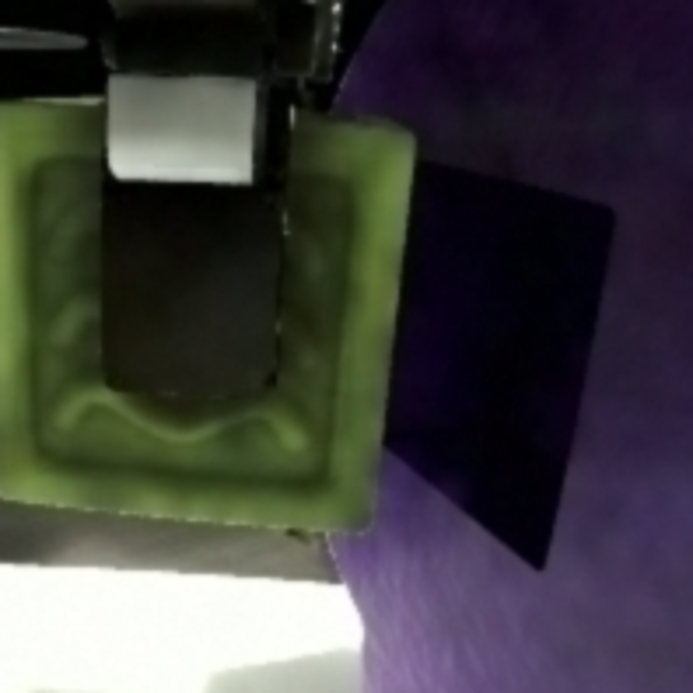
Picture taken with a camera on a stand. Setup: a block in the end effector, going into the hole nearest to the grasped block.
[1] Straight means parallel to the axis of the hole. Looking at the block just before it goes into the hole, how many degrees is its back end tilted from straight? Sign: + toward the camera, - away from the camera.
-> -25°
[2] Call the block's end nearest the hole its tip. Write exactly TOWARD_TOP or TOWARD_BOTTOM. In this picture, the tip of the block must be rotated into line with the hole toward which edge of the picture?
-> TOWARD_TOP
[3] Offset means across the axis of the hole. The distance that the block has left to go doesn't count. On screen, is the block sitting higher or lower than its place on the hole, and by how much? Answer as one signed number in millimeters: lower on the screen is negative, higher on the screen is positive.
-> +8 mm
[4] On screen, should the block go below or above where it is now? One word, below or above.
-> below
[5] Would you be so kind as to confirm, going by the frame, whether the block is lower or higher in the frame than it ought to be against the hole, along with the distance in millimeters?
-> Higher, 8 mm
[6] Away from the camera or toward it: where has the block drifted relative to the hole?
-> Away from it
